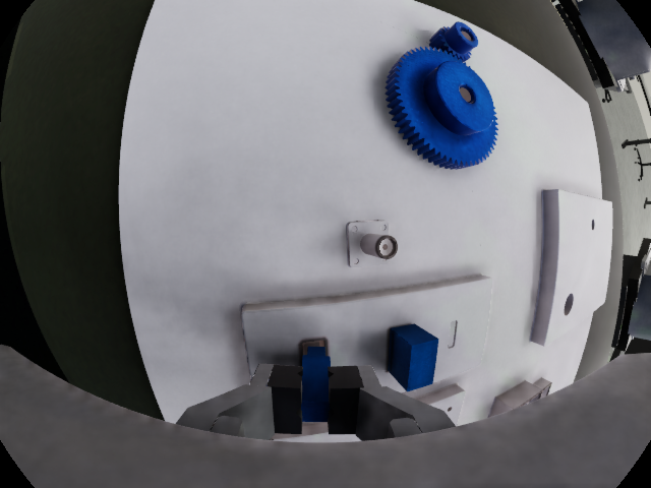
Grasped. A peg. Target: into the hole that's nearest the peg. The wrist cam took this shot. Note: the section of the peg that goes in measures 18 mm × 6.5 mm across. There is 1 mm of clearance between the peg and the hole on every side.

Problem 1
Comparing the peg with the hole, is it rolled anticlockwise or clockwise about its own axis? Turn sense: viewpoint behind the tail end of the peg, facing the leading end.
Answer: clockwise
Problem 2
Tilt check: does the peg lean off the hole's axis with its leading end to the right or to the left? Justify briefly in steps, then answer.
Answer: Leading end at (316, 365)
20 mm back along its center line: (316, 399)
If it were straight, that would be at (328, 396)
The difference has a component of 12.5 px to the left
At about 3.13 px/mm, that's 12.5 / 3.13 = 4.0 mm
Its tail end leans asin(4.0 / 20) = 12° that way, so its leading end points to the right
=> right
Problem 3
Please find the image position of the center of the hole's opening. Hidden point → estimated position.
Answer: (315, 363)
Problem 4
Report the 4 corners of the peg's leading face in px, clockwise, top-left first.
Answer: (307, 346), (325, 346), (324, 383), (308, 383)
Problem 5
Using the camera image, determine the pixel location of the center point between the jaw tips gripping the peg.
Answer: (315, 381)
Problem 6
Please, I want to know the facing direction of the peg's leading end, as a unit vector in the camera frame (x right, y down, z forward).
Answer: [-0.03, -0.14, 0.99]
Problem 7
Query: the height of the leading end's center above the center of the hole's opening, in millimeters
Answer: 1.2
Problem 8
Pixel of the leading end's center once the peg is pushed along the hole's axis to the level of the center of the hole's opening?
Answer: (315, 364)
